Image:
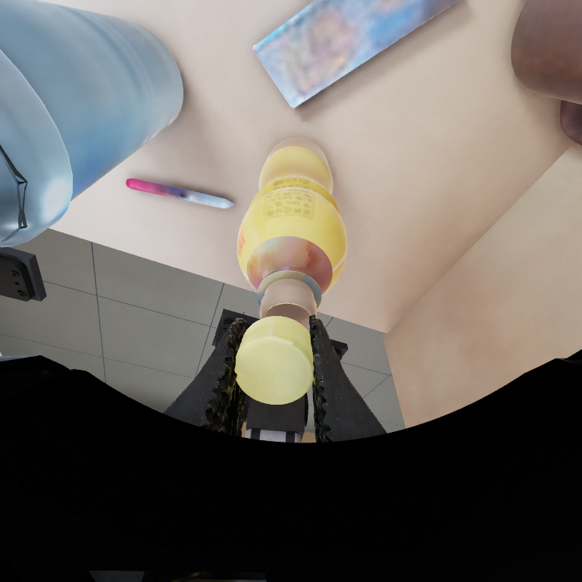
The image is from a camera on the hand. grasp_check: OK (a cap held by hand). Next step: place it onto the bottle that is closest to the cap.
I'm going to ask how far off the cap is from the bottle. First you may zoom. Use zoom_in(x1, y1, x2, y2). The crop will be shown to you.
zoom_in(200, 260, 360, 420)
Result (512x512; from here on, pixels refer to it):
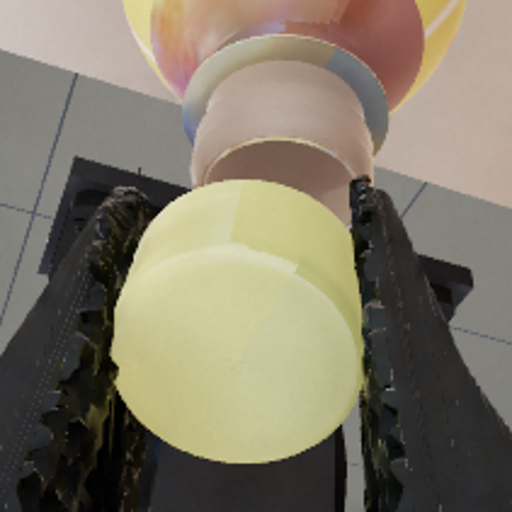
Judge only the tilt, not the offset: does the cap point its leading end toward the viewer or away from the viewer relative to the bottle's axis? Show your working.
If it were straight, the cap would be seen about 53° from end-on
It's seen about 33° from end-on
Its tail end leans 53 - 33 = 20° toward the viewer, so its leading end points away from the viewer
=> away
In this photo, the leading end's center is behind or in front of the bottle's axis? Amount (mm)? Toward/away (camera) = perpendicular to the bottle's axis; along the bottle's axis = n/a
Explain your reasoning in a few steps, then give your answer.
Leading end at (250, 284), bottle at (280, 194)
Gap along the axis ≈ 16.7 mm
Pushed straight on, it lands at (258, 189)
Its miss has a component of 3.5 px toward the viewer
Scale that way ≈ 4.71 px/mm
Offset = 3.5 / 4.71 = 0.7 mm
=> 0.7 mm in front
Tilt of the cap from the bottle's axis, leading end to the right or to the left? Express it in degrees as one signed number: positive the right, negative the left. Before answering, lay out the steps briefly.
Leading end at (250, 284)
10 mm back along its center line: (241, 329)
If it were straight, that would be at (244, 351)
The difference has a component of 4.4 px to the left
At about 8.28 px/mm, that's 4.4 / 8.28 = 0.5 mm
Its tail end leans asin(0.5 / 10) = 3° that way, so its leading end points to the right
=> +3
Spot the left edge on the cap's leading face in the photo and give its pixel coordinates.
(134, 272)
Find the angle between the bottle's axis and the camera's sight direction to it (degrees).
47
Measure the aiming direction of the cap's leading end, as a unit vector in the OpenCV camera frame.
[0.06, -0.35, 0.93]
